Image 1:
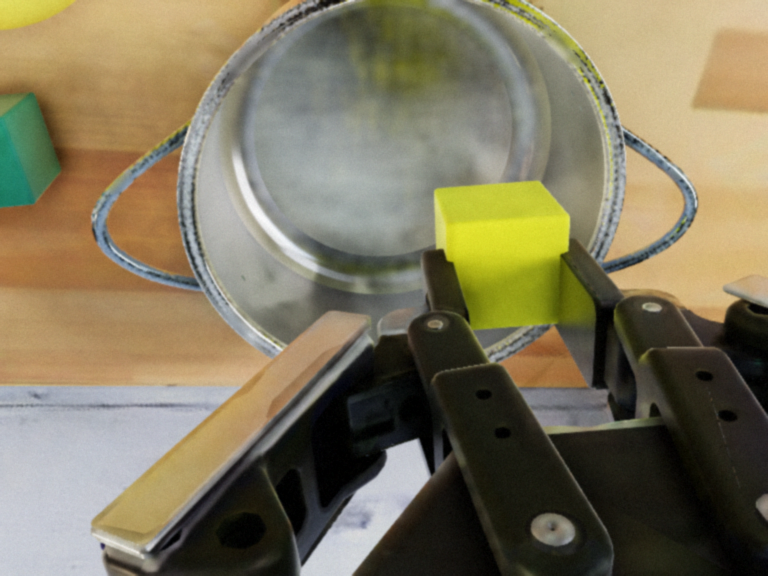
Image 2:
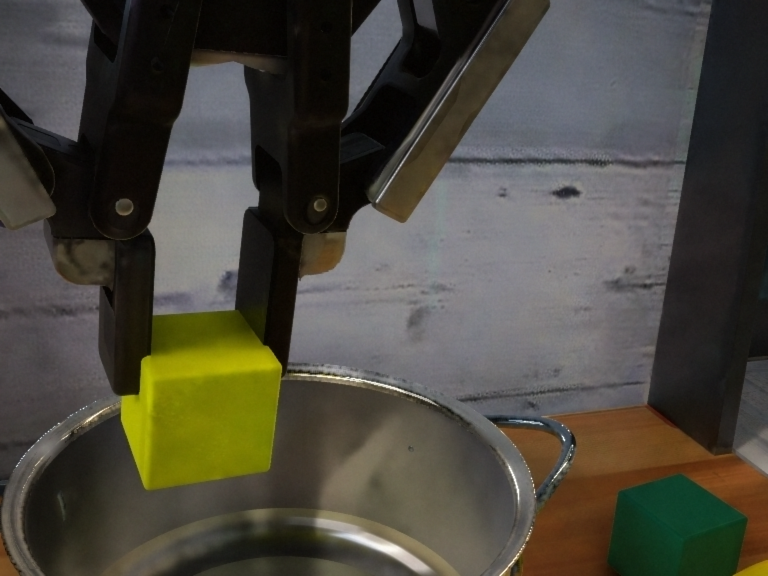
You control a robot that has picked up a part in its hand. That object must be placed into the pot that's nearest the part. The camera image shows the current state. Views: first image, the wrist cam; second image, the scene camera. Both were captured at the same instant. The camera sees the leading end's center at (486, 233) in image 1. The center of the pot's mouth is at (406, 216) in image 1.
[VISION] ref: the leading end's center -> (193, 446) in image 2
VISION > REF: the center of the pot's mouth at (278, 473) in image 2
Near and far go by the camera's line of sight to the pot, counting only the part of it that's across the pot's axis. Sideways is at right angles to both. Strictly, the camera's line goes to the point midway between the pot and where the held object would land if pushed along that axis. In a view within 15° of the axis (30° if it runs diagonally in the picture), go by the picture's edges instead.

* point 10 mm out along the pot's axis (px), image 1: (411, 232)
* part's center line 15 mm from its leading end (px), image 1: (496, 253)
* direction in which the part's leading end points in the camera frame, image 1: [-0.03, -0.44, 0.90]
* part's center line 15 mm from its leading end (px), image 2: (197, 393)
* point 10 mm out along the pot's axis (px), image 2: (279, 439)
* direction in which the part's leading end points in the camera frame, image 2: [-0.16, 0.91, 0.39]
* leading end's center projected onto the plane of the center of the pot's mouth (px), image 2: (194, 487)
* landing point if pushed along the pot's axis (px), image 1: (477, 215)
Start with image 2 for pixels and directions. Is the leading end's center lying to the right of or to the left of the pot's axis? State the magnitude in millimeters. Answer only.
21 mm left
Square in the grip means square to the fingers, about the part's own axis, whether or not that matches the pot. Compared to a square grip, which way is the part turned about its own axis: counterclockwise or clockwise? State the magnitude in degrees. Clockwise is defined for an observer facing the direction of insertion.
0°
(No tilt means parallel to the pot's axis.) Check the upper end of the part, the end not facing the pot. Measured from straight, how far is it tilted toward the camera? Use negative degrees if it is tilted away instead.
6°
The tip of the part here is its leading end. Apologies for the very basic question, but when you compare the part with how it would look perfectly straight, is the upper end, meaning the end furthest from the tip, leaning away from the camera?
No
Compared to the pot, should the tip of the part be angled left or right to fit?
Right.
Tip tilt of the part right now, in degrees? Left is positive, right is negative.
+5°
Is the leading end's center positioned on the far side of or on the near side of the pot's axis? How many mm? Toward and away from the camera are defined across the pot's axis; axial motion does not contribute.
4 mm to the near side
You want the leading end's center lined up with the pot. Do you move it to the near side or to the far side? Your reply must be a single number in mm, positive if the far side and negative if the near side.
4
